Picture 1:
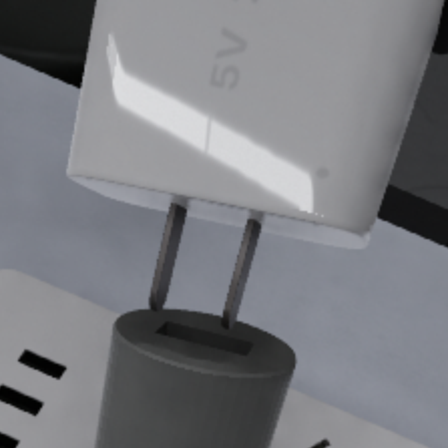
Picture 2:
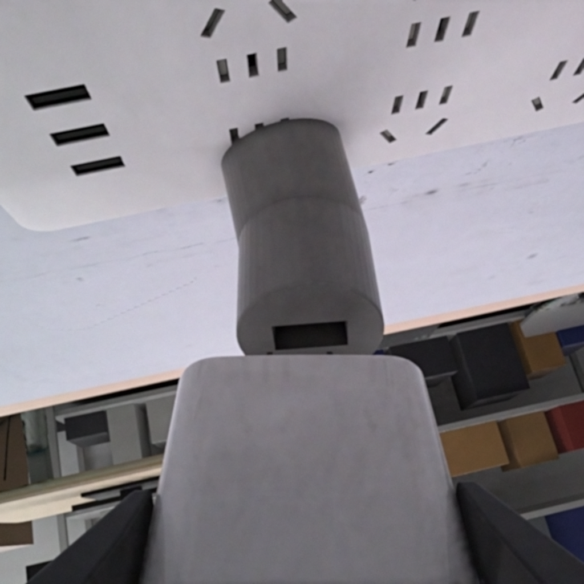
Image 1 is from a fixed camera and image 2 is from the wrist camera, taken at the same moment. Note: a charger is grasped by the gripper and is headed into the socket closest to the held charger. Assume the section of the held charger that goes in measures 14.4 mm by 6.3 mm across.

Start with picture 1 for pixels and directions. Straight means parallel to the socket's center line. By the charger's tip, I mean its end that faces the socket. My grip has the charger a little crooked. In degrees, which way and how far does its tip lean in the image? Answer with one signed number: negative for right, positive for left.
2°

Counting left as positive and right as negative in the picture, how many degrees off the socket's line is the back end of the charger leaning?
-2°

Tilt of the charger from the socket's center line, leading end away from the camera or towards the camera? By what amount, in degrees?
13° towards

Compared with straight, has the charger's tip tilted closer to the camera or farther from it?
Closer to the camera.

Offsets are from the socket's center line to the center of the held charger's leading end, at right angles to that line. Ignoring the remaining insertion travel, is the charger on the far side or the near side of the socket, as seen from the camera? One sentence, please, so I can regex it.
It is on the near side.

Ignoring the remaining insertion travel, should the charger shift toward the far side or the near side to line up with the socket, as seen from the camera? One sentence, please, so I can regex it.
It should shift toward the far side.

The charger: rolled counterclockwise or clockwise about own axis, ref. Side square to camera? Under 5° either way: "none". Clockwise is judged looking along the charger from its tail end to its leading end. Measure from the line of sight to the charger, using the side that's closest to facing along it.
clockwise
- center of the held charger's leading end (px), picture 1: (190, 319)
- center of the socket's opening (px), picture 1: (205, 338)
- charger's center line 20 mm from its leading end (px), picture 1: (222, 191)
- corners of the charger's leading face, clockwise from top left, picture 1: (146, 309), (155, 310), (233, 329), (226, 329)
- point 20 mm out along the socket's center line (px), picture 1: (233, 215)
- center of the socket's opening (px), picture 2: (310, 335)
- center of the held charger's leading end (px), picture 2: (299, 356)
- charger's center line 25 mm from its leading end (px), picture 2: (301, 439)
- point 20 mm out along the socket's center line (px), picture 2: (315, 412)
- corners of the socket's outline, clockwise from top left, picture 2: (271, 326), (347, 320), (348, 345), (275, 350)
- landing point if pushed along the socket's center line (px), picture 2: (298, 345)
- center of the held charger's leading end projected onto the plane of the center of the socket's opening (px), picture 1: (186, 338)
